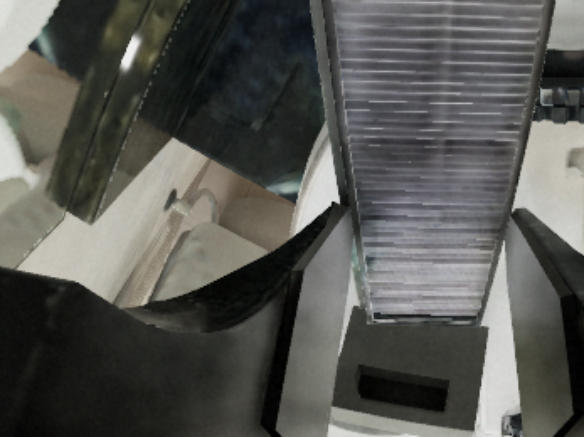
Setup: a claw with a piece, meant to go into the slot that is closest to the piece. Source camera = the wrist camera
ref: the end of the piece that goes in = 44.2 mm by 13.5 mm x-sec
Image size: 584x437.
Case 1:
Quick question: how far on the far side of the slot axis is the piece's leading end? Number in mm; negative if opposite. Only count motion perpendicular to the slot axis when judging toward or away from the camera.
2.3
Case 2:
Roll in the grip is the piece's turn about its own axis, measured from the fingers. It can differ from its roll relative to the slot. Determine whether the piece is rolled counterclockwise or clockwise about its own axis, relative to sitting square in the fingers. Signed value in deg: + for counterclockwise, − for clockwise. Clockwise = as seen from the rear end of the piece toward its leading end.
0
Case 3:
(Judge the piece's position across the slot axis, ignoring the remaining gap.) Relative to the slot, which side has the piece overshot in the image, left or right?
Right
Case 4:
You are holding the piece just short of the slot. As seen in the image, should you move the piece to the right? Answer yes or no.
No
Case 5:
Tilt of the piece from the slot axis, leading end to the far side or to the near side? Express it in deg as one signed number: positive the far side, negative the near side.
-1
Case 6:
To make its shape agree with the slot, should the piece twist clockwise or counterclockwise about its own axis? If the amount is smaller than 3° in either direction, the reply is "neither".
Clockwise
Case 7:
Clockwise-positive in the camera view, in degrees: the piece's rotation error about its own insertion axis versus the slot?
-9°
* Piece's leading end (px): (419, 311)
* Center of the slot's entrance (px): (400, 388)
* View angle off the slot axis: 15°
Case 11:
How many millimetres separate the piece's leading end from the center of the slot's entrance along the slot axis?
Unclear at this size: roughly 77 to 109 mm. A closer look would help.
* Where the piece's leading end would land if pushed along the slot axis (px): (418, 383)
